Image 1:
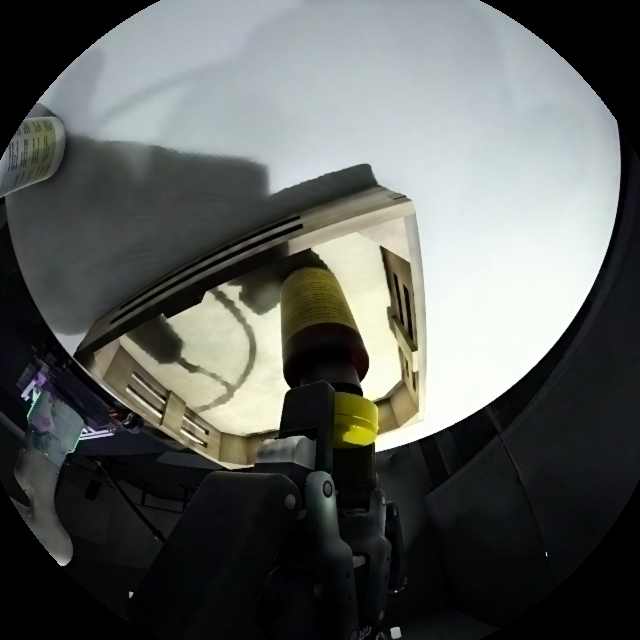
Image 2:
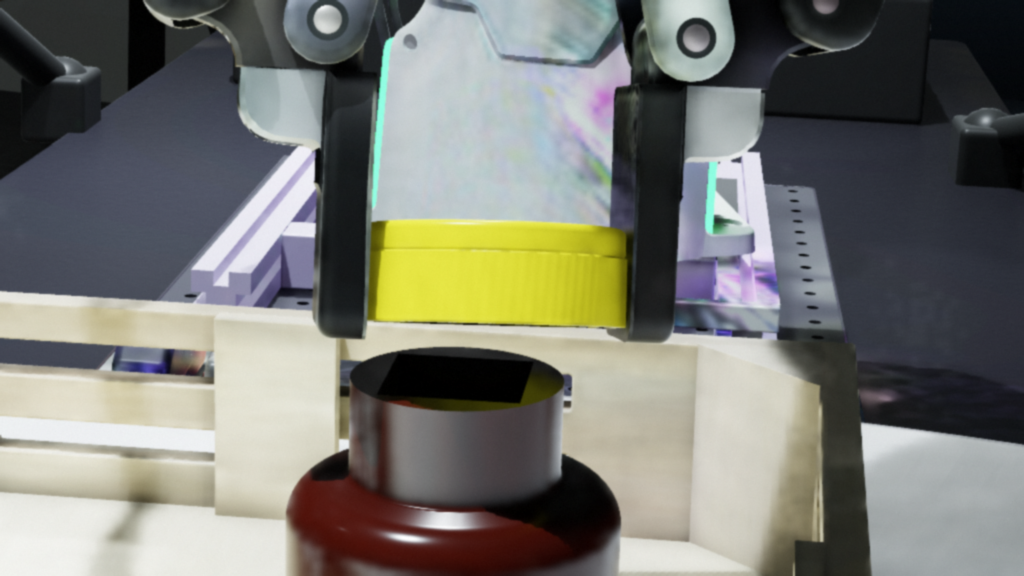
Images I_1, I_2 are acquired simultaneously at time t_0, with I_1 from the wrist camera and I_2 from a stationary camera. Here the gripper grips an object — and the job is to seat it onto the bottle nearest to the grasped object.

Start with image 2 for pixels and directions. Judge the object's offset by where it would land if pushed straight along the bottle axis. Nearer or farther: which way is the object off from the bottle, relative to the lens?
Nearer
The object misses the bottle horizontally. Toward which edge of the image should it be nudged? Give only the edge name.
left
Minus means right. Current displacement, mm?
-4.9 mm
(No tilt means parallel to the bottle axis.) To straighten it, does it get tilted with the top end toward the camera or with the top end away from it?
Top toward
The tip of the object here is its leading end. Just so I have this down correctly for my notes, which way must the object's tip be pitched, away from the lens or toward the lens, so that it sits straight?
Away
